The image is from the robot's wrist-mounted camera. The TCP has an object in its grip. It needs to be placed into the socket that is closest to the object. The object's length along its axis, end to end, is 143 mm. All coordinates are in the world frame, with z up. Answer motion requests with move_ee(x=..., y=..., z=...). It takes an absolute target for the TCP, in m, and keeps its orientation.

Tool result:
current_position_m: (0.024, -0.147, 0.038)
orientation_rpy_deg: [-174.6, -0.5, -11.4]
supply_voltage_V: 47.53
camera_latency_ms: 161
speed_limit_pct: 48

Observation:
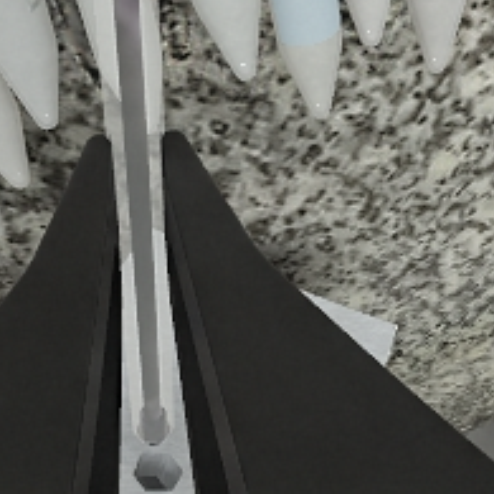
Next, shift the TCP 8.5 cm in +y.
move_ee(x=0.024, y=-0.062, z=0.038)
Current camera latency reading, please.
161 ms
